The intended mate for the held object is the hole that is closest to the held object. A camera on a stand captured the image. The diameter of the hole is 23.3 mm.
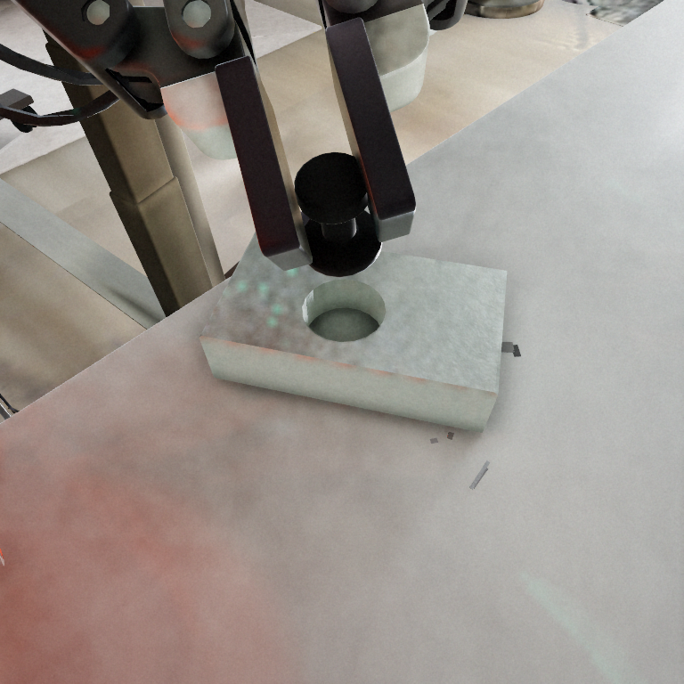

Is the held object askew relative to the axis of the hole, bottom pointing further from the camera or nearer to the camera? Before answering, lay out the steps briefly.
Bottom at x=341, y=244
20 mm back along its center line: x=332, y=185
If it were straight, that would be at x=340, y=172
The difference has a component of 11.0 px nearer to the camera
At about 2.82 px/mm, that's 11.0 / 2.82 = 3.9 mm
Its rear end leans asin(3.9 / 20) = 11° that way, so its bottom points further from the camera
Final answer: Further

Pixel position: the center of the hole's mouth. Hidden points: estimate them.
x=343, y=309

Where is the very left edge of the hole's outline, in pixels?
x=301, y=309

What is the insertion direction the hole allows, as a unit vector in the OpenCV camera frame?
[0.01, 0.62, 0.79]

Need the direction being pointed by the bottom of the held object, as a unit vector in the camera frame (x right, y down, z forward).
[0.09, 0.45, 0.89]

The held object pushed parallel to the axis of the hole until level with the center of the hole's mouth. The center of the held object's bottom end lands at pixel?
x=342, y=310
